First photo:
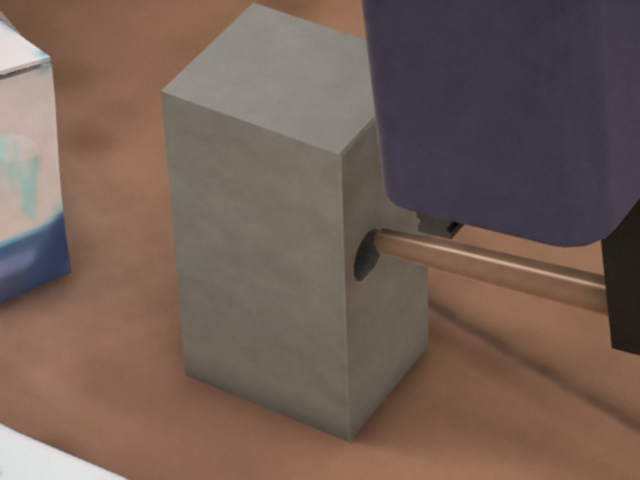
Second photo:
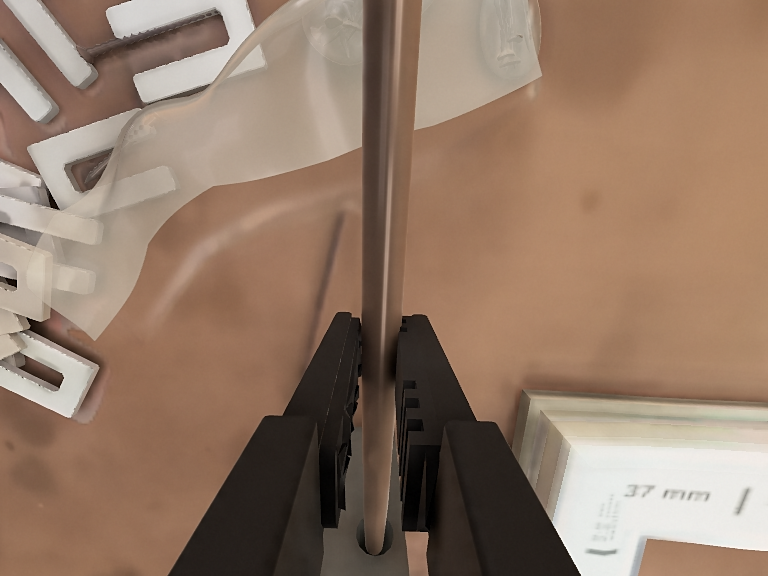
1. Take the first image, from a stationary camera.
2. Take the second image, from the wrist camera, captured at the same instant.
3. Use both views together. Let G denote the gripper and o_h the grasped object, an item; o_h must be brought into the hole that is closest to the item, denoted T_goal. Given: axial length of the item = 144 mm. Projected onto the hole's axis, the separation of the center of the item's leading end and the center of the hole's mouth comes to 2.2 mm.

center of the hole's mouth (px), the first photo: (368, 254)
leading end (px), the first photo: (376, 239)
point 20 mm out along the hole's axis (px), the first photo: (443, 282)
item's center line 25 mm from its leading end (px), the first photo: (472, 262)
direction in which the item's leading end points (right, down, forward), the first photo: [-0.86, -0.21, 0.47]
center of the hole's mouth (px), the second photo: (374, 534)
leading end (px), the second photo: (374, 546)
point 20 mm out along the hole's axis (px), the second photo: (377, 486)
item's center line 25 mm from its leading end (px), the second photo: (375, 492)
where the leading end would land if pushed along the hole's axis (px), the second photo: (373, 551)
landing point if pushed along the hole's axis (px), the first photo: (368, 236)

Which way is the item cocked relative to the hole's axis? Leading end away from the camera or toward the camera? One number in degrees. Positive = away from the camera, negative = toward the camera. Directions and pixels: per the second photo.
7

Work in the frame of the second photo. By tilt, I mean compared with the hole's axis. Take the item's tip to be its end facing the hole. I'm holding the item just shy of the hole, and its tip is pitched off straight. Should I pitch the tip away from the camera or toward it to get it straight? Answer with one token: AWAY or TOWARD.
TOWARD

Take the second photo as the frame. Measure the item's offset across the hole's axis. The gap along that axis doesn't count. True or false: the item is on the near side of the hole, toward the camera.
True
